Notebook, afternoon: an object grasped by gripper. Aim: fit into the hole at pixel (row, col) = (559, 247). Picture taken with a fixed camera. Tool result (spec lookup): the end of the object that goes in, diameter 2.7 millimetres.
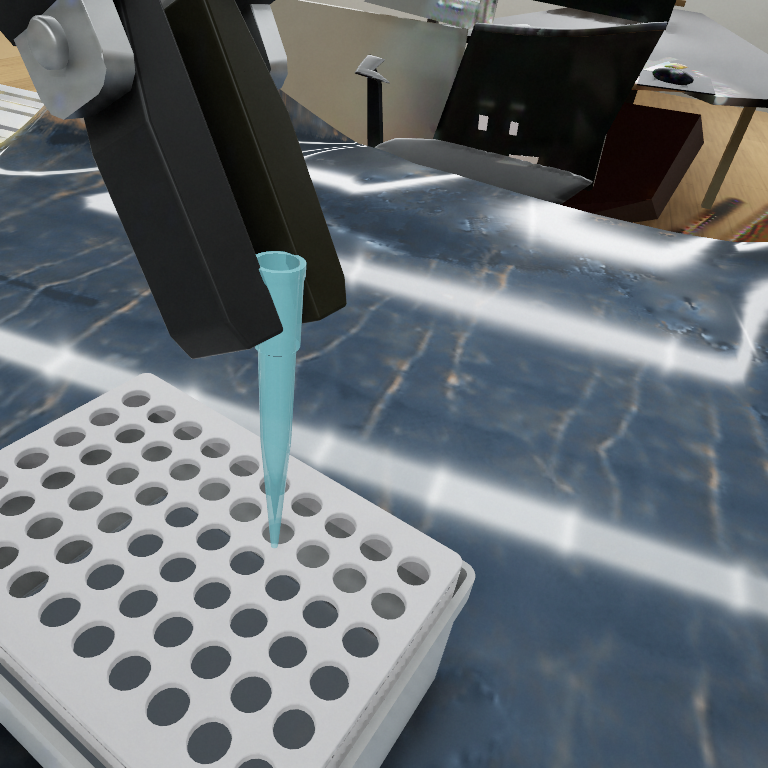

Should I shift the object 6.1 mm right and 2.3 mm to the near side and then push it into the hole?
No. That move goes the wrong way. Swing the object's tail end 4° to the near side, pivoting on its lower end. Shift the object 6.1 mm left and 2.3 mm to the near side. Then slide it straight in.
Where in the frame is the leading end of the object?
(274, 545)
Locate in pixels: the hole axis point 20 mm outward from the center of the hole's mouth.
(245, 499)
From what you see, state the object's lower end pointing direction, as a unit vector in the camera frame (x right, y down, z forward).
[-0.11, 0.83, 0.55]
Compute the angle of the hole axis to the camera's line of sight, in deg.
37°
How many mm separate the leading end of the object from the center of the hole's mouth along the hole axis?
1.5 mm
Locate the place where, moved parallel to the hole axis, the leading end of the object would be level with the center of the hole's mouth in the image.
(274, 549)
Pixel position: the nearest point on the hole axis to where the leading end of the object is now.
(246, 555)
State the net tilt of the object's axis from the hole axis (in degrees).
4°
